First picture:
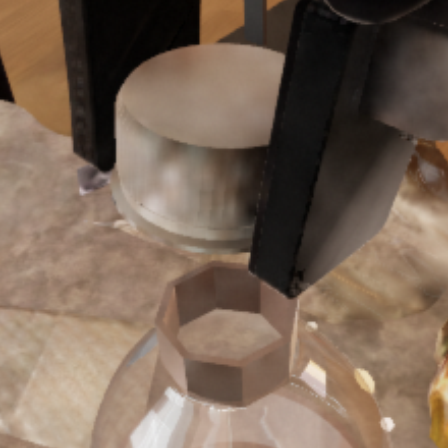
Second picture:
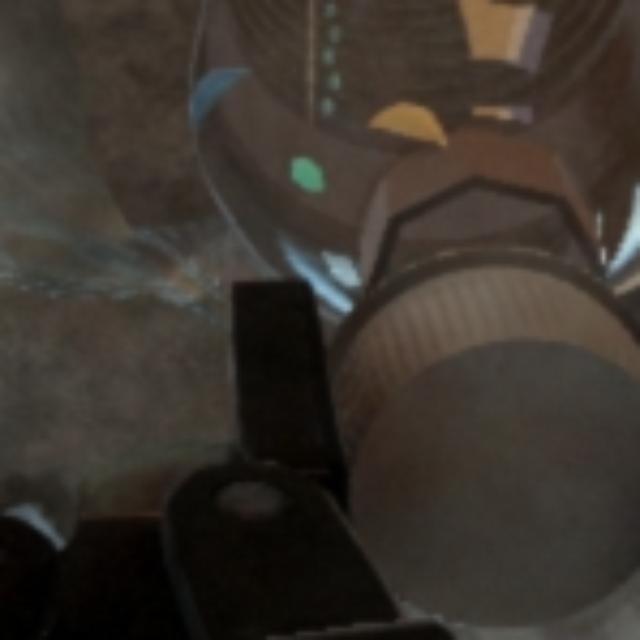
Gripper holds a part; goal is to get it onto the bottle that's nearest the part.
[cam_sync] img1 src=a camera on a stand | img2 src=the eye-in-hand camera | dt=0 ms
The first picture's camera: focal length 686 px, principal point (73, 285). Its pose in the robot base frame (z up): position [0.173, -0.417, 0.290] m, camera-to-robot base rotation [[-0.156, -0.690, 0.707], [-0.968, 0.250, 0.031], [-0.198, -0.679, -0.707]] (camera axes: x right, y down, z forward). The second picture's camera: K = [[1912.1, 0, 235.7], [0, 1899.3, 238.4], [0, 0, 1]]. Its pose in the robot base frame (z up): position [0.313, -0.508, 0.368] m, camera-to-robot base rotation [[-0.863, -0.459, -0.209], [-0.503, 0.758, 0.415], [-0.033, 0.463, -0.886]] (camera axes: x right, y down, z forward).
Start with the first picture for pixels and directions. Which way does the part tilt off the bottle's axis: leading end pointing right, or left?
Left

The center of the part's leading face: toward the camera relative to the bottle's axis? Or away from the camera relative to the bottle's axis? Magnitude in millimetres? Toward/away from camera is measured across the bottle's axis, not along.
Away, 2.8 mm

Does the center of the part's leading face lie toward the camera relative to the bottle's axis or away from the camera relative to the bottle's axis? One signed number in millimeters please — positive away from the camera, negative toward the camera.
2.8

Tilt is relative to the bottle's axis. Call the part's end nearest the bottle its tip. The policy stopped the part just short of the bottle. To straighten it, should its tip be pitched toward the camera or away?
Its tip should be pitched away from the camera.
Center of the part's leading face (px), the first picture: (213, 185)
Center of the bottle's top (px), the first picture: (225, 310)
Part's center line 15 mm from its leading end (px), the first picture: (223, 94)
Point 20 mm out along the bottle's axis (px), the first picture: (220, 223)
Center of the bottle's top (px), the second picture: (485, 283)
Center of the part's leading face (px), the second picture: (482, 404)
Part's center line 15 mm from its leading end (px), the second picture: (513, 484)
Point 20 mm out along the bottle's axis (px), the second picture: (503, 389)
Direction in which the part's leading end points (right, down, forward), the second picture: [-0.04, -0.36, 0.93]
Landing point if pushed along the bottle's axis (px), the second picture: (462, 269)
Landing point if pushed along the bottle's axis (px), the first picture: (221, 298)
